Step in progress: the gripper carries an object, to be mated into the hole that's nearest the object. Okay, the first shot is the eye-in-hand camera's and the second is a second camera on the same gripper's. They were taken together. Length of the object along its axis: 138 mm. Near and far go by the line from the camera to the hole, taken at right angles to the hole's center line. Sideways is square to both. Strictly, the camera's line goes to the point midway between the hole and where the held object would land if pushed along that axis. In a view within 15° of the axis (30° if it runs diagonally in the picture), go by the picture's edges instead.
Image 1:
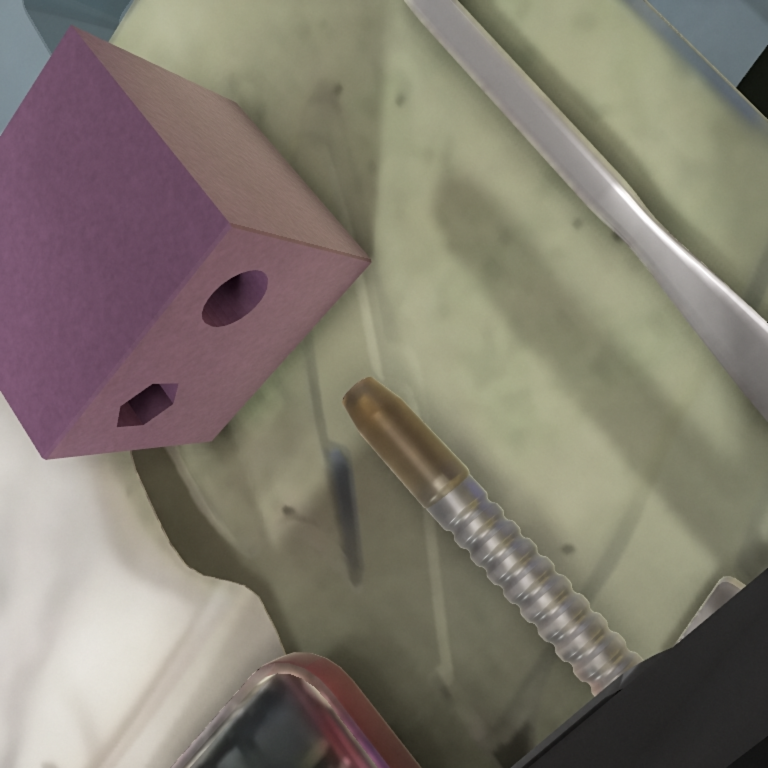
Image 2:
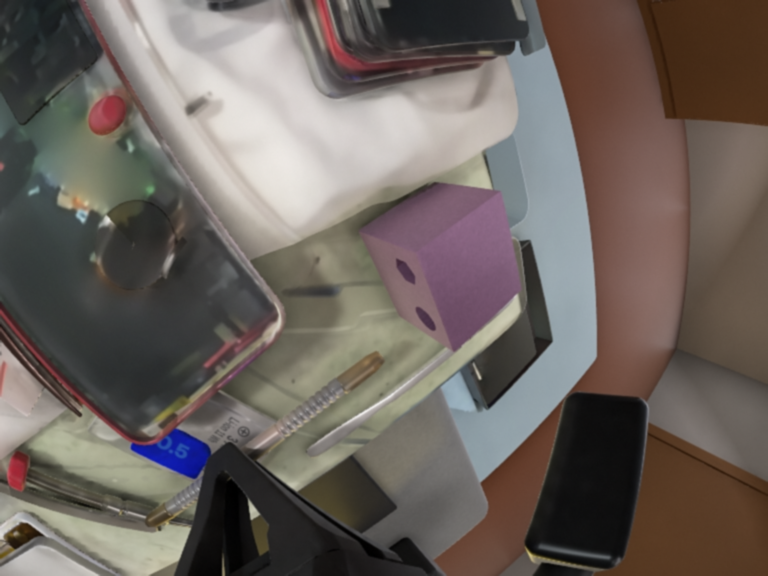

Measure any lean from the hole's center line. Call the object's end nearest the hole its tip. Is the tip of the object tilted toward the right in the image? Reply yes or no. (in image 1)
no

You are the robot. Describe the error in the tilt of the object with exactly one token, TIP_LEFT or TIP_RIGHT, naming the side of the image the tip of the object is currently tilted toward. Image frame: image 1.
TIP_LEFT

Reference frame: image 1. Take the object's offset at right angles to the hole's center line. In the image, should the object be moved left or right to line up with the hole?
Left

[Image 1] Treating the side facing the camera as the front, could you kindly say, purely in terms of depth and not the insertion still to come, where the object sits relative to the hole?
Behind it

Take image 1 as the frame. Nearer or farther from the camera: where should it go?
nearer

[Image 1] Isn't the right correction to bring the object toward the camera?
Yes
